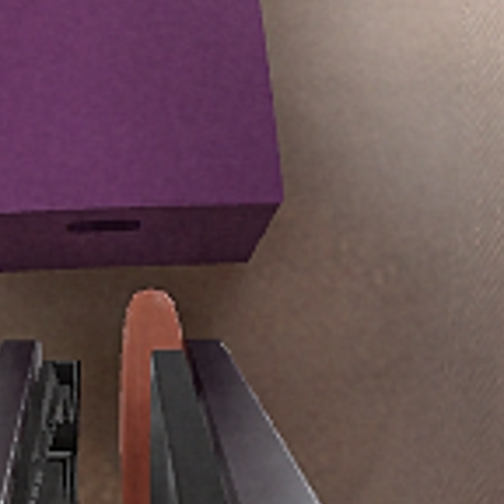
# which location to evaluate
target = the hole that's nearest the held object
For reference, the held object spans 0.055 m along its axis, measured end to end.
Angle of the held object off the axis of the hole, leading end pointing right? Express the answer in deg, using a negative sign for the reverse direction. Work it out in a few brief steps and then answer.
Leading end at (149, 290)
10 mm back along its center line: (155, 383)
If it were straight, that would be at (154, 382)
The difference has a component of 0.9 px right
At about 9.57 px/mm, that's 0.9 / 9.57 = 0.1 mm
Its rear end leans asin(0.1 / 10) = 1° that way, so its leading end points left
Answer: -1

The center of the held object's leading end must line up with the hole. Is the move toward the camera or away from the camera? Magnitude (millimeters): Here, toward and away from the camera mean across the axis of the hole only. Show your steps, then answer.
Leading end at (149, 290), hole at (104, 226)
Gap along the axis ≈ 7.9 mm
Pushed straight in, it lands at (146, 220)
Its miss has a component of 4.0 px toward the camera
Scale that way ≈ 2.96 px/mm
Offset = 4.0 / 2.96 = 1.4 mm
Answer: away, 1.4 mm
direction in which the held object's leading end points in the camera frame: [-0.05, -0.99, 0.09]
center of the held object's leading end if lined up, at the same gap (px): (107, 295)
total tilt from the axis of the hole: 1°
